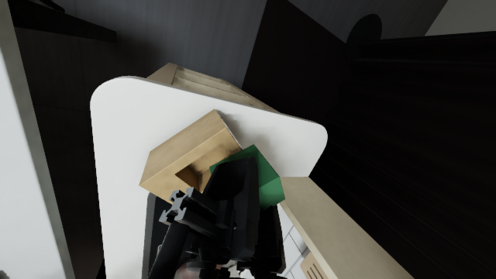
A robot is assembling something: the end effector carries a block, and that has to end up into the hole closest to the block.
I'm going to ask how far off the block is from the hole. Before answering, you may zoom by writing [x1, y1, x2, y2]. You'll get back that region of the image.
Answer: [120, 40, 300, 220]
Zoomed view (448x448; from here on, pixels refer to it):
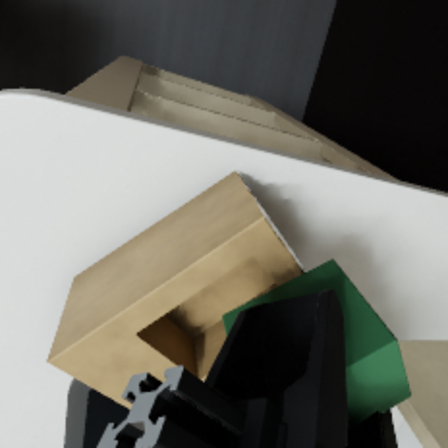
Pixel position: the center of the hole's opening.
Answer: [223, 322]
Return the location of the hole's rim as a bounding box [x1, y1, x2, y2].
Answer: [134, 254, 298, 381]
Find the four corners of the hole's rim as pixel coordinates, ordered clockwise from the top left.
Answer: [134, 334], [252, 254], [298, 311], [197, 381]
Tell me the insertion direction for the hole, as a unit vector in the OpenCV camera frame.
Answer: [-0.37, -0.47, 0.80]
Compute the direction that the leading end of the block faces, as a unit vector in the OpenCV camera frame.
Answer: [-0.37, -0.48, 0.80]
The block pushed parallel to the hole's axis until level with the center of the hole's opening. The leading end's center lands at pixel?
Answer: [282, 294]
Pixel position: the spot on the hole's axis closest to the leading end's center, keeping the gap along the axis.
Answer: [228, 343]
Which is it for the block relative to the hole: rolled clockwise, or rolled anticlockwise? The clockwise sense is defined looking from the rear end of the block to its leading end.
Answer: Clockwise
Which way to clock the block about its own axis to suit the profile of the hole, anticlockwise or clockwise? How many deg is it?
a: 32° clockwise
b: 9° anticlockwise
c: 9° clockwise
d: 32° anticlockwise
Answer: b
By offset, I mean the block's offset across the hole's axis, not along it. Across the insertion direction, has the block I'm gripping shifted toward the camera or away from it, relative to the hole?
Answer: It has shifted toward the camera.
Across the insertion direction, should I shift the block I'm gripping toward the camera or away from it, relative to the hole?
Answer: I should shift it away from the camera.
